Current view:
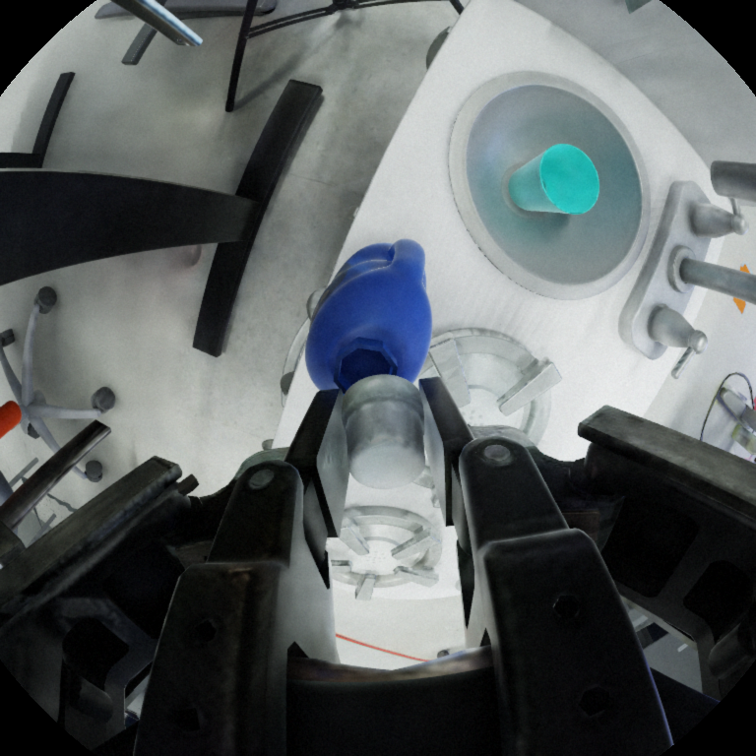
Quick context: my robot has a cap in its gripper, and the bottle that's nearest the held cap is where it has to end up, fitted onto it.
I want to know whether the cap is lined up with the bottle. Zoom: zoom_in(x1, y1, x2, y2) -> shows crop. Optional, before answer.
zoom_in(280, 310, 470, 500)
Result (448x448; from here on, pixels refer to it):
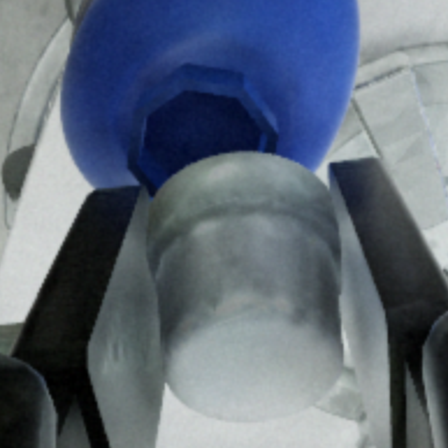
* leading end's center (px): [242, 229]
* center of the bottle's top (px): [201, 152]
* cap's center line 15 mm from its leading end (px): [249, 315]
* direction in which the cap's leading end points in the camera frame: [-0.04, -0.56, 0.82]
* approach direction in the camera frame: [-0.01, -0.41, 0.91]
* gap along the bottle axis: 4 mm
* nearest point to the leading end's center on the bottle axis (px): [200, 165]
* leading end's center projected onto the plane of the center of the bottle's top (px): [241, 214]

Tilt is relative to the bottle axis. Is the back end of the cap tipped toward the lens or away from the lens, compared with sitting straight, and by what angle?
Away from the lens, 10°

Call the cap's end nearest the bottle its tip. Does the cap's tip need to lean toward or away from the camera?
It needs to lean away from the camera.

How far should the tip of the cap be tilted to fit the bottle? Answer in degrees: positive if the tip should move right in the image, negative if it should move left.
+2°

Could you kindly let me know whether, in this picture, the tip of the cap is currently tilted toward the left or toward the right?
The tip is tilted toward the left.

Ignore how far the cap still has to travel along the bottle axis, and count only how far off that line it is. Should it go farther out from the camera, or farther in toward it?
Farther in toward the camera, 9 mm.
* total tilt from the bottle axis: 11 degrees
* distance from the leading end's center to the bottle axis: 10 mm
